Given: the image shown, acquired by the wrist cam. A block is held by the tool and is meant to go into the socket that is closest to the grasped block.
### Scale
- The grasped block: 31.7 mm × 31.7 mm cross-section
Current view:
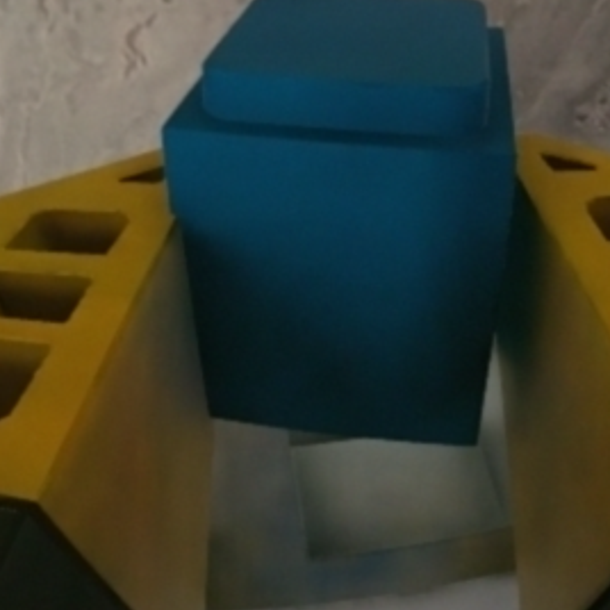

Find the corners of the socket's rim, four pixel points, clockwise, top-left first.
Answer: [279, 365], [488, 338], [555, 515], [305, 559]
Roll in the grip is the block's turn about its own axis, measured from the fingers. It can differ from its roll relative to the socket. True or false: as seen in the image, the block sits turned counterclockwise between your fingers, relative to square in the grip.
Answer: False
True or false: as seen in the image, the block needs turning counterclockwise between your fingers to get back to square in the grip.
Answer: True
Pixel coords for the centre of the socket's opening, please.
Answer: [408, 440]
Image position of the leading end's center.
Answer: [353, 344]
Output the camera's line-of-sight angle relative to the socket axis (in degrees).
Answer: 32°
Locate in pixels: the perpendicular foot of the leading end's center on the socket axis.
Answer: [417, 350]
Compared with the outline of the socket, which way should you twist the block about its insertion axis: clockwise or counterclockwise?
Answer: Twist it counterclockwise.
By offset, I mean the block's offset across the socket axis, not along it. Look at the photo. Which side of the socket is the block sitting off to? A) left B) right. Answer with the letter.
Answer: A
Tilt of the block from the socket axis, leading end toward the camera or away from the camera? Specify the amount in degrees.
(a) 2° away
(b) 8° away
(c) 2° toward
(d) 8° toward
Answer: d
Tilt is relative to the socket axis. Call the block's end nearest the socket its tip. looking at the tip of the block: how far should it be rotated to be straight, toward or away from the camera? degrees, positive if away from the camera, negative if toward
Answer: +8°
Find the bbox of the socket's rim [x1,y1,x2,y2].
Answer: [279, 338, 555, 559]
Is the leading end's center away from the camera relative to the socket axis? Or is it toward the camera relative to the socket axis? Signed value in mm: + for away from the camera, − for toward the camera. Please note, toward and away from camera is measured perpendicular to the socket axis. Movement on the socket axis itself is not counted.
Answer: 0.4
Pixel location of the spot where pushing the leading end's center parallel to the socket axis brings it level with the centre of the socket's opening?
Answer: [353, 436]
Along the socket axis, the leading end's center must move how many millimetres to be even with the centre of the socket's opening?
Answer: 22.4 mm
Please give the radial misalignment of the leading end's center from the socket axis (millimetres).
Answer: 8.0 mm
